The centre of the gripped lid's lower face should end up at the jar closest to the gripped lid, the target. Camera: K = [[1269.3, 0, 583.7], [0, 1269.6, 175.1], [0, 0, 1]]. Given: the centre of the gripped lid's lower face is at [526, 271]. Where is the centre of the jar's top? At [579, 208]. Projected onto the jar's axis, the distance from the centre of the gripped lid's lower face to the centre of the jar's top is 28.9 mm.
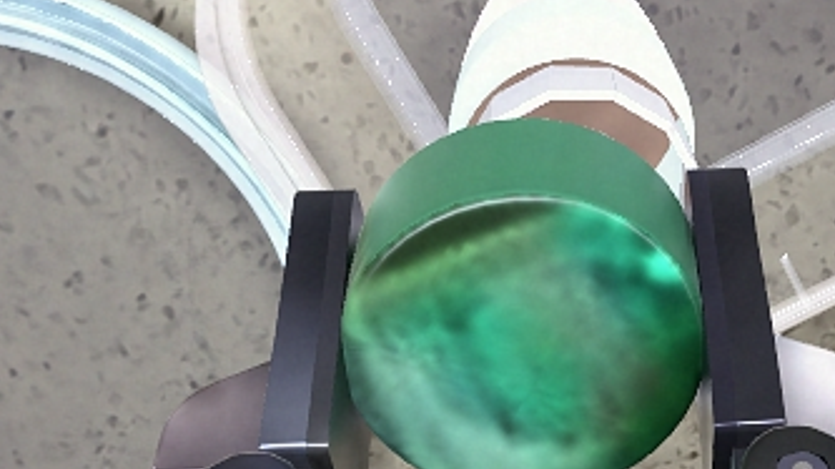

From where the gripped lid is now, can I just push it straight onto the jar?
Not yet. Tilt the gripped lid's tail end 11° closer to the camera, pivoting on its leading end. Move the gripped lid 7.3 mm right and 2.5 mm farther from the camera. Then push it straight on.
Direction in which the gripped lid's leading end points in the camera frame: [-0.02, -0.48, 0.88]
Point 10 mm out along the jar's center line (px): [582, 233]
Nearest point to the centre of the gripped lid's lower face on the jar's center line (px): [586, 288]
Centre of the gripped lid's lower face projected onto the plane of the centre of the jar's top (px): [528, 194]
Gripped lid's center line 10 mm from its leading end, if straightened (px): [525, 305]
